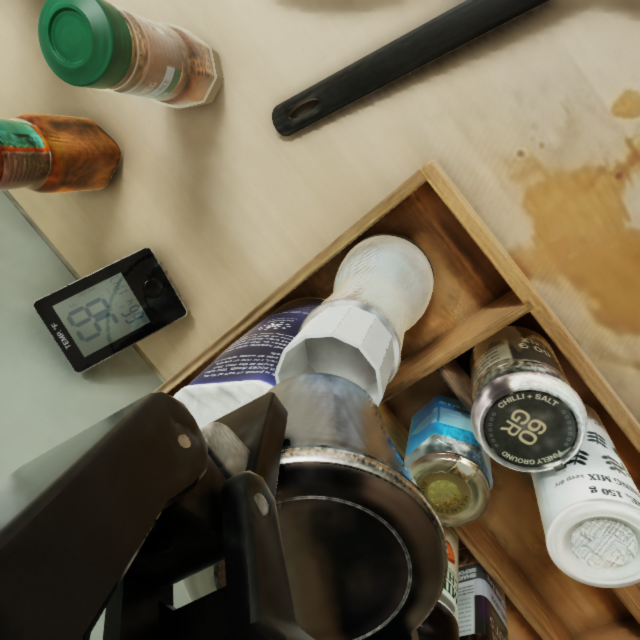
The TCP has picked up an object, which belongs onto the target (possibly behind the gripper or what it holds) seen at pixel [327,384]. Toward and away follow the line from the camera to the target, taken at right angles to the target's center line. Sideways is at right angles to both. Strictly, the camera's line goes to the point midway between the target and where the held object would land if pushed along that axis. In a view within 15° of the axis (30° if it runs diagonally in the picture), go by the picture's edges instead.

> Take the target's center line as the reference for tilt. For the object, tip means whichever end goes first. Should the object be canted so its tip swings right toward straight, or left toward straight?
Right
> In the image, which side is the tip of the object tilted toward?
Left
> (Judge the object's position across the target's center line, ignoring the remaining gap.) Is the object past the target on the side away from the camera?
Yes
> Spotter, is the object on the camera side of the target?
No
